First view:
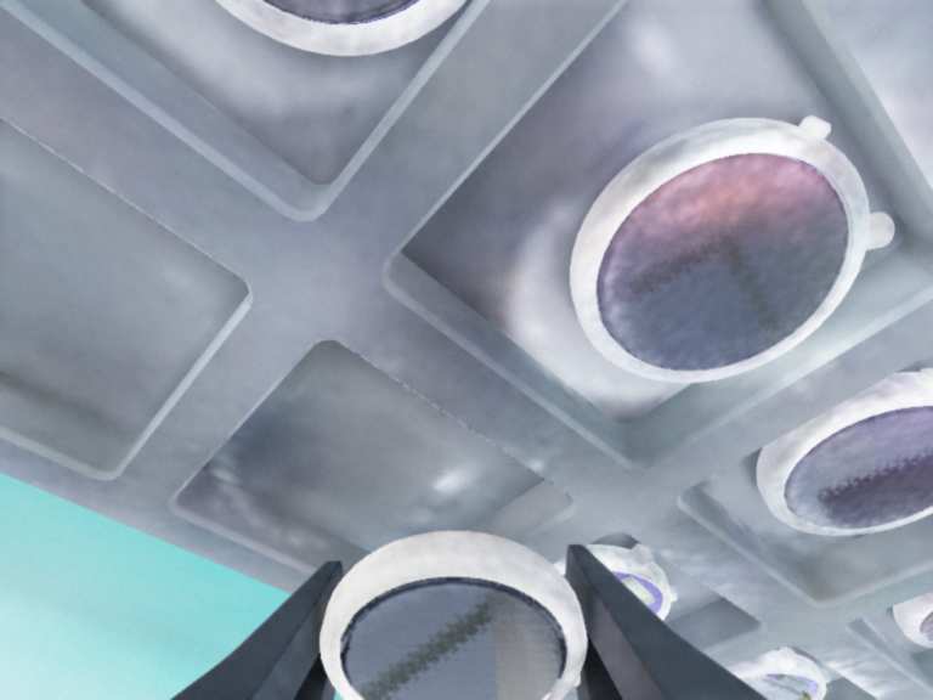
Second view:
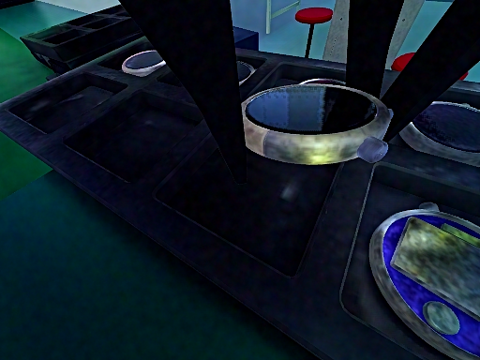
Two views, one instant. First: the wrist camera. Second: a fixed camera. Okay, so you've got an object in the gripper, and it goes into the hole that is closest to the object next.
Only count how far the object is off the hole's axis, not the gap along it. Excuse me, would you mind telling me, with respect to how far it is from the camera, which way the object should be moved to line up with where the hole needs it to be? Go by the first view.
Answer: Nearer the camera
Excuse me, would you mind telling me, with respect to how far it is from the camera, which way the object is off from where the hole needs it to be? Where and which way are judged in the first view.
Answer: Too far from the camera
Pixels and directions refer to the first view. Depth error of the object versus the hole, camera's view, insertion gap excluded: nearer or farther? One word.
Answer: farther
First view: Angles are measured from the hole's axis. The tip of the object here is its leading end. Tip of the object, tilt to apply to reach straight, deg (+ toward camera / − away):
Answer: 12°
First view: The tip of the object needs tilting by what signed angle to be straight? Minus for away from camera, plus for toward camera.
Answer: +12°
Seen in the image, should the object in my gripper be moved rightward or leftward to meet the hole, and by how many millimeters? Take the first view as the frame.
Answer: Leftward, 18.0 mm
